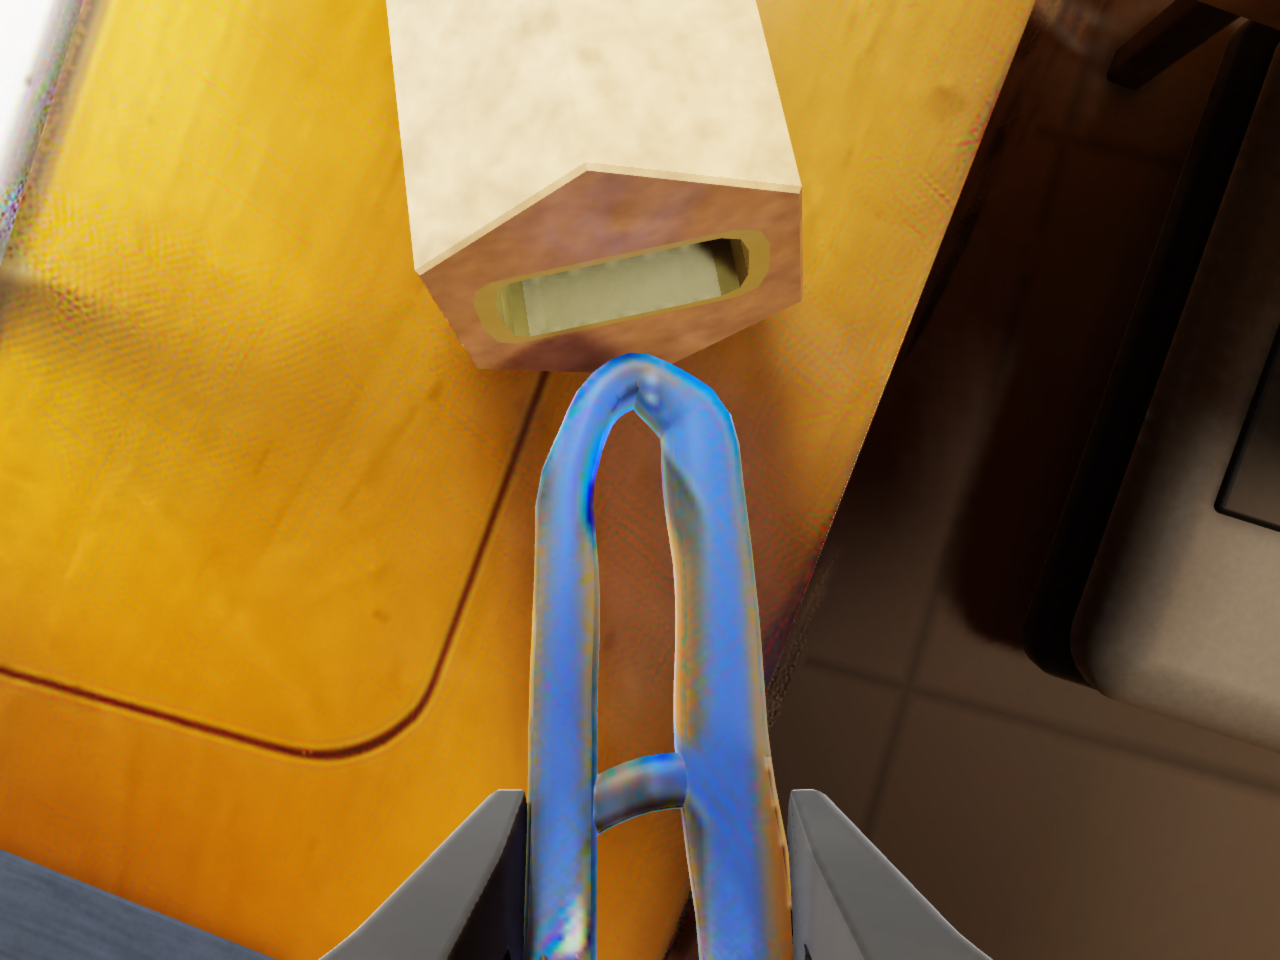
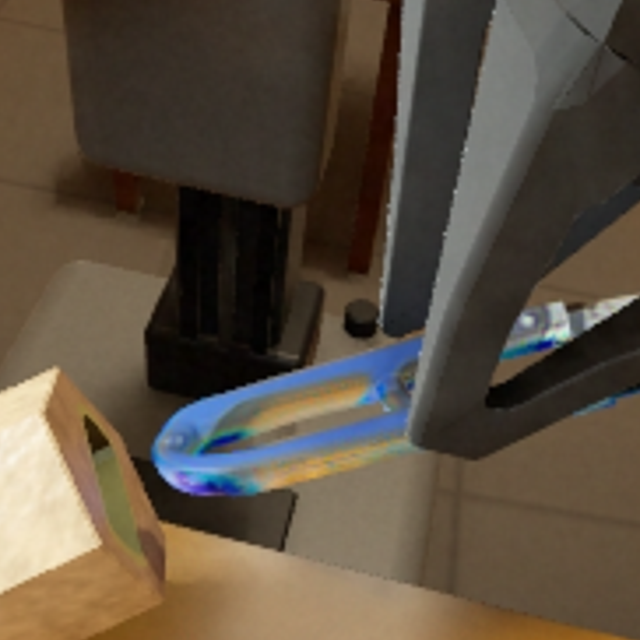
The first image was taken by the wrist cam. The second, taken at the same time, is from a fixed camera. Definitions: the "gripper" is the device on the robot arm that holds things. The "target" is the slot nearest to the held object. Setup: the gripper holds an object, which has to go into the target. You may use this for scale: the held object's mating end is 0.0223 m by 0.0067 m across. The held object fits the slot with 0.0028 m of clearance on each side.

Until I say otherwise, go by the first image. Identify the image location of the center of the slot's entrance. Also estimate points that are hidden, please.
x=623, y=289
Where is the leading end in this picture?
x=636, y=359
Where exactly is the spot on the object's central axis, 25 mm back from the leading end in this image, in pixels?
x=641, y=592
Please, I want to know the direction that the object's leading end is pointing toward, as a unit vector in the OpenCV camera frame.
[-0.02, -0.97, 0.25]
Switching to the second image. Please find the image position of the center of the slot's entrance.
x=111, y=483
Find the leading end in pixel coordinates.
x=156, y=462
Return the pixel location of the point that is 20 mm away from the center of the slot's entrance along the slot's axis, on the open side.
x=214, y=435
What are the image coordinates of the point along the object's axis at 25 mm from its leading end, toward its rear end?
x=293, y=426
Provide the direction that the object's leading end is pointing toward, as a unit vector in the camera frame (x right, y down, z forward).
[-0.97, 0.26, -0.01]
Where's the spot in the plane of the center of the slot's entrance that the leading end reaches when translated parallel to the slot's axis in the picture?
x=112, y=483
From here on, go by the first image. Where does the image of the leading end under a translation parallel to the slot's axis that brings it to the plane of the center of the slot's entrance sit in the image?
x=624, y=289
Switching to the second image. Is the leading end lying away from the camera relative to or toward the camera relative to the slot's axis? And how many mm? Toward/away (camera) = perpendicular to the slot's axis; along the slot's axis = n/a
0 mm
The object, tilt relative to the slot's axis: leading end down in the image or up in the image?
up
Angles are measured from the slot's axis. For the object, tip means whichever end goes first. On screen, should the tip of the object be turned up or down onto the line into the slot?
down
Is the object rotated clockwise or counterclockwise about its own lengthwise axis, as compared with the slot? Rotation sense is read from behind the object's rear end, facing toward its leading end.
clockwise
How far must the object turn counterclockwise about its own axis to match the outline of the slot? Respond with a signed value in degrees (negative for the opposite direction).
8
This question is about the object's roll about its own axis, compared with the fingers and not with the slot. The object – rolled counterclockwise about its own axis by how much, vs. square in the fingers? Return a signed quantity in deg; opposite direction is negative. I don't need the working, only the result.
-1
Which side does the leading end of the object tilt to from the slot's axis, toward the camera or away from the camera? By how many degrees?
2 degrees away
